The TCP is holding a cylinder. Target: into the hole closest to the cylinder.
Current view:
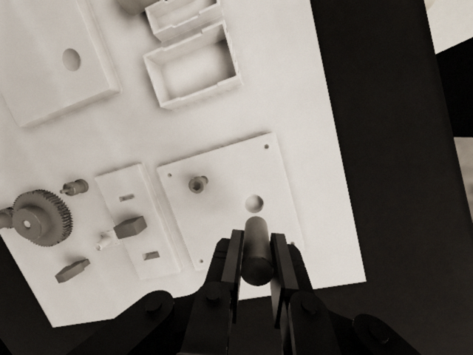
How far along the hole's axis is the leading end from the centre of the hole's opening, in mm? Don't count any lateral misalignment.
Unclear from this far: roughly 27 to 45 mm. A closer look would settle it.
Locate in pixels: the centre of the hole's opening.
(253, 203)
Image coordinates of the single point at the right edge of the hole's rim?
(263, 204)
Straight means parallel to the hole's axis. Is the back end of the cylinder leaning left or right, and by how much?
Right, 2°
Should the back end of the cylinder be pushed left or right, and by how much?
Left, 2°
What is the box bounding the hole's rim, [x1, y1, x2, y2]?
[244, 194, 263, 213]
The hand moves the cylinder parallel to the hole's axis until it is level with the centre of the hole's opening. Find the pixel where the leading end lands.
(257, 208)
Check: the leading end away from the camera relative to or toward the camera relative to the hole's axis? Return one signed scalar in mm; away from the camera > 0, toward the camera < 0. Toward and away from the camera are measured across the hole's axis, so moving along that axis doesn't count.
4.3
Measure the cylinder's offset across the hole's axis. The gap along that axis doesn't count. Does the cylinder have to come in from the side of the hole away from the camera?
Yes
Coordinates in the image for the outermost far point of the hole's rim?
(253, 213)
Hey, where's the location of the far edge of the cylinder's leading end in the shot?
(255, 236)
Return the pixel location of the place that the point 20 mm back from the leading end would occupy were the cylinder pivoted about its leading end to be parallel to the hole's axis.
(255, 241)
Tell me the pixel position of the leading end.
(256, 226)
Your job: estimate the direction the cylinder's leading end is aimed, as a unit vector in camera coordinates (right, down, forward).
[0.09, -0.19, 0.98]
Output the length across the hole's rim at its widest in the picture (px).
20
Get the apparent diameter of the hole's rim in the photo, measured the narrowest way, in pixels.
18
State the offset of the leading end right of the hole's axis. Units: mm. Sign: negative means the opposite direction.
3.4
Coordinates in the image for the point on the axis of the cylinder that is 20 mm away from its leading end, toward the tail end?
(256, 240)
